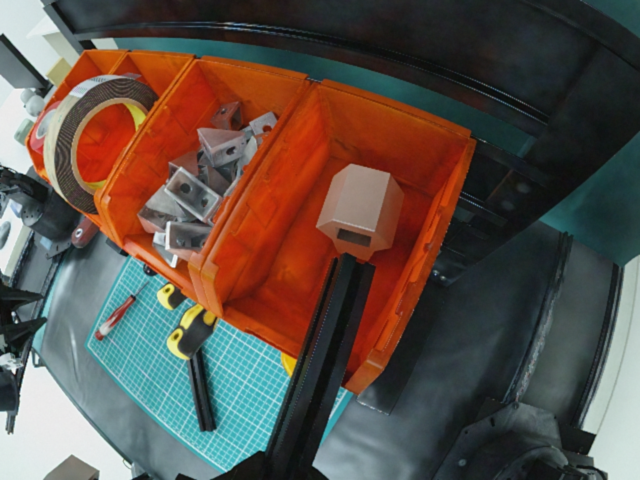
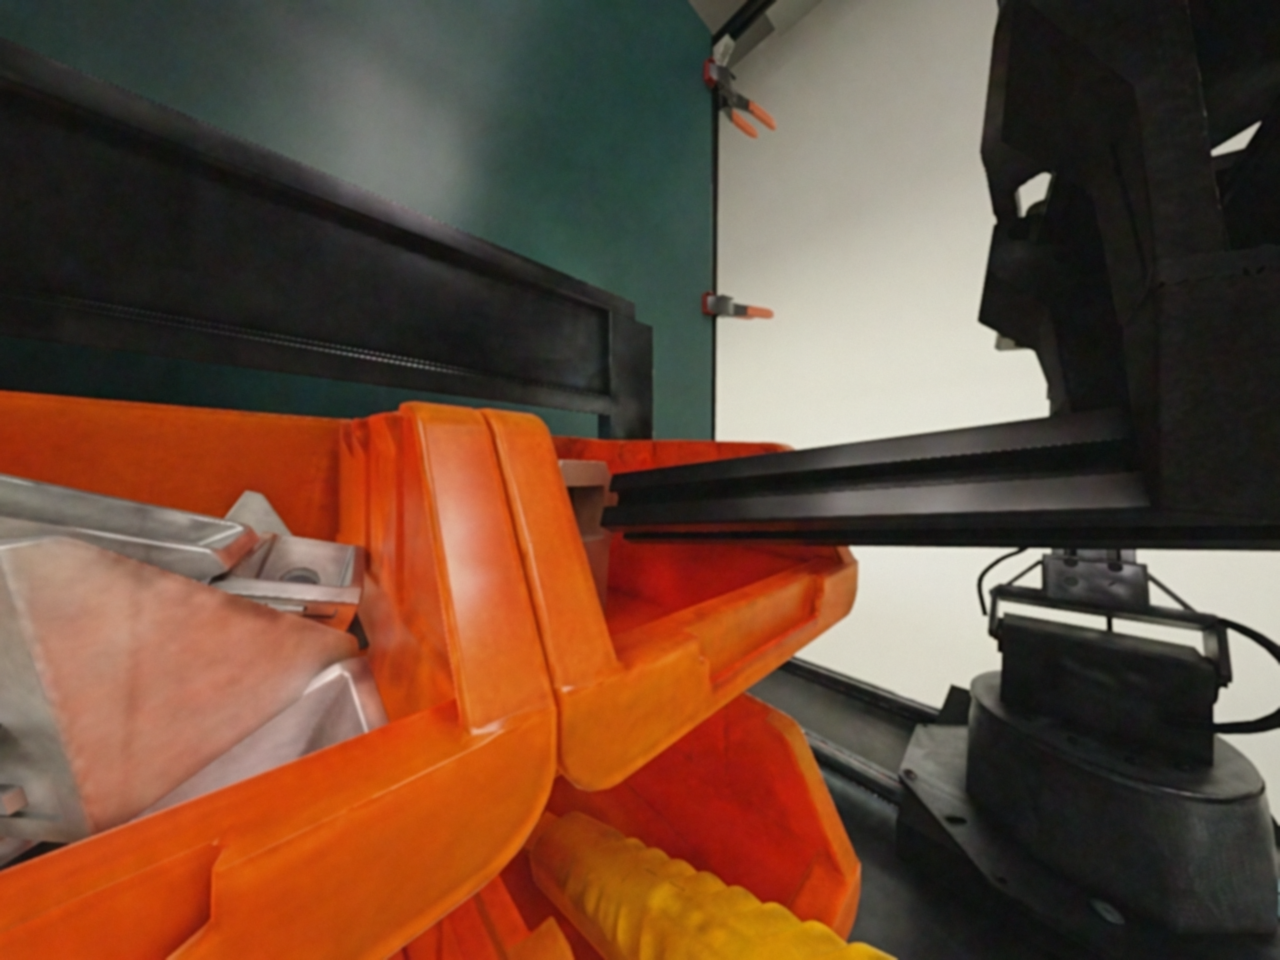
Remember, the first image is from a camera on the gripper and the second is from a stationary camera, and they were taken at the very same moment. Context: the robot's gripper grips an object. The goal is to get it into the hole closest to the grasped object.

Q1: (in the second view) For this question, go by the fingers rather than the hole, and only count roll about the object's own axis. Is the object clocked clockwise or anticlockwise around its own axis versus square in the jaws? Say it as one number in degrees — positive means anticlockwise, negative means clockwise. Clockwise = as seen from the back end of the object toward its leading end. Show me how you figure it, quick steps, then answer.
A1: Across its leading end, its midline runs from (617, 535) to (629, 484)
Square in the fingers, that would run from (620, 537) to (626, 483)
So it's rolled about 10° clockwise
Answer: -10

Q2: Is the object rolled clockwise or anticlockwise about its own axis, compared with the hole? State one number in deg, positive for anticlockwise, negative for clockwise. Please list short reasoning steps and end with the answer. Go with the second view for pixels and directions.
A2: Across its leading end, its midline runs from (617, 535) to (629, 484)
Matched to the hole, that would run from (625, 537) to (621, 482)
So it's rolled about 27° clockwise
Answer: -27

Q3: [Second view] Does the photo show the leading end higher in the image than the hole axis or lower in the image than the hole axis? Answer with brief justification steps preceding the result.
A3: Leading end at (623, 509), hole at (585, 513)
Gap along the axis ≈ 14.8 mm
Pushed straight in, it lands at (593, 507)
Its miss has a component of 7.3 px toward the top of the picture
Scale that way ≈ 2.64 px/mm
Offset = 7.3 / 2.64 = 2.8 mm
Answer: higher

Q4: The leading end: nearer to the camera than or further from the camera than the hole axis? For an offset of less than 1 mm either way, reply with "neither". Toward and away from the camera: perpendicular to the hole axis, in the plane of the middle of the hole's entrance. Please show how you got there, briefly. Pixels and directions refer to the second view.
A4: The second view: leading end at (623, 509), hole at (585, 513)
The first view: leading end at (353, 262), hole at (353, 237)
Let g be the gap along the axis, d the offset away from the second view's camera, and s the offset downward in the second view
s ≈ -2.8 mm
In the second view it looks 13.3 mm out along the axis: 0.71 g + 0.7 d + 0.01 s = 13.3
In the first view it looks 4.2 mm across the axis (right is positive): 1.0 d - 0.05 s = 4.2
Solving: g = 14.8 mm, d = 4.1 mm
Answer: further
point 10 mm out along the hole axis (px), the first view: (348, 253)
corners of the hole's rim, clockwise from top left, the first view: (334, 226), (371, 236), (369, 247), (336, 238)
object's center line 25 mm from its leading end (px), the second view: (683, 506)
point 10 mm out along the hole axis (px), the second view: (605, 515)
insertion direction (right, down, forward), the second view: [-0.80, -0.02, 0.60]
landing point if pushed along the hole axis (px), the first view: (360, 238)
